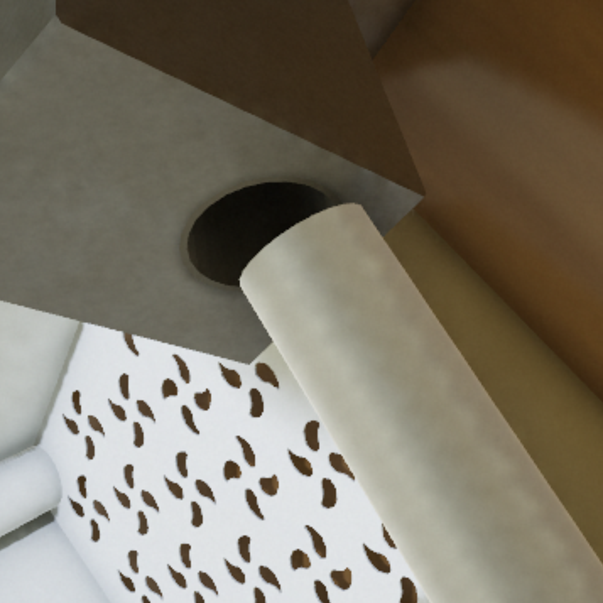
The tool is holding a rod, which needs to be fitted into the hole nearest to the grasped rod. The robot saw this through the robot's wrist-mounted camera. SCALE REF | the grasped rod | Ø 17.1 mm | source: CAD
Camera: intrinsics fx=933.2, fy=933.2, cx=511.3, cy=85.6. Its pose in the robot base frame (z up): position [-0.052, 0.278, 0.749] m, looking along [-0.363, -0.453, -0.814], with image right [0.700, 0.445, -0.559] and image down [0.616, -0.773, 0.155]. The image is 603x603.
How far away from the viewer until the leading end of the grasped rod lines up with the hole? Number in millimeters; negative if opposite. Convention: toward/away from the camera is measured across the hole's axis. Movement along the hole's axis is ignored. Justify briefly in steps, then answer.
Leading end at [303, 247], hole at [265, 236]
Gap along the axis ≈ 4.8 mm
Pushed straight in, it lands at [296, 219]
Its miss has a component of 9.1 px toward the viewer
Scale that way ≈ 5.33 px/mm
Offset = 9.1 / 5.33 = 1.7 mm
=> 1.7

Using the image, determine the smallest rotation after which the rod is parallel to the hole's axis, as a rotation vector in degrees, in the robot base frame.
[-5, -25, 9]

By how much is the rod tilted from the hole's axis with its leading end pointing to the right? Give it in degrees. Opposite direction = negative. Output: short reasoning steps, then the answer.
Leading end at [303, 247]
30 mm back along its center line: [439, 460]
If it were straight, that would be at [360, 467]
The difference has a component of 84.8 px to the right
At about 9.62 px/mm, that's 84.8 / 9.62 = 8.8 mm
Its back end leans asin(8.8 / 30) = 17° that way, so its leading end points to the left
=> -17

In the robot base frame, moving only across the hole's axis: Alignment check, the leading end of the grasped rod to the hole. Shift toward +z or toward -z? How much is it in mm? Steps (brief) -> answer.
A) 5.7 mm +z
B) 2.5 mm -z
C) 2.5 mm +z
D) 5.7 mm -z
Move to the right ≈ -4.1 mm, along [0.42, 0.47, -0.78]
Move away from the viewer ≈ 1.7 mm, along [0.22, -0.88, -0.41]
z: -4.1 × -0.78 + 1.7 × -0.41 = 2.5 mm
=> C

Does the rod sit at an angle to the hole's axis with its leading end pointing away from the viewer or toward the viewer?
Toward

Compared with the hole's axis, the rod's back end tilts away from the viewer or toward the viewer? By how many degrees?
Away, 22 degrees

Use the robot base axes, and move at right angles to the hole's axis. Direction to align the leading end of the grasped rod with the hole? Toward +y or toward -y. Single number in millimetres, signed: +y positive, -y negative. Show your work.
Move to the right ≈ -4.1 mm, along [0.42, 0.47, -0.78]
Move away from the viewer ≈ 1.7 mm, along [0.22, -0.88, -0.41]
y: -4.1 × 0.47 + 1.7 × -0.88 = -3.4 mm
=> -3.4

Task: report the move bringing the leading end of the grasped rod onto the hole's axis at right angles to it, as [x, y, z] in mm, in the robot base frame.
[-1.4, -3.5, 2.5]

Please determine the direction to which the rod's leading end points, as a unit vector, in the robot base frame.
[-0.98, 0.17, -0.05]
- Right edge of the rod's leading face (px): [363, 211]
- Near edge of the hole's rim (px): [252, 184]
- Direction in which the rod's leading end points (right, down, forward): [-0.58, -0.75, 0.32]
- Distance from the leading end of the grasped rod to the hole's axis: 4.5 mm
